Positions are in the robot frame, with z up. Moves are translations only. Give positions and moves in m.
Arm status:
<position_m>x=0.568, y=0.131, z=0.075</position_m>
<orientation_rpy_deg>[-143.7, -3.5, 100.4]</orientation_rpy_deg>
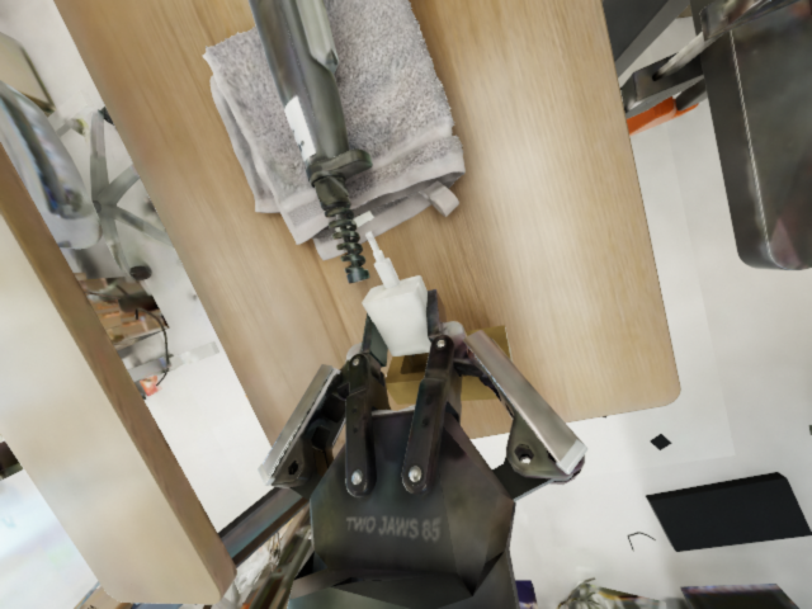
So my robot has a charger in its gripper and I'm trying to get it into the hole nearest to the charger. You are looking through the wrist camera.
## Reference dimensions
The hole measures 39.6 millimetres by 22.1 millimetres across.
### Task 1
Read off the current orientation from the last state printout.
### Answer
[-143.7, -3.5, 100.4]
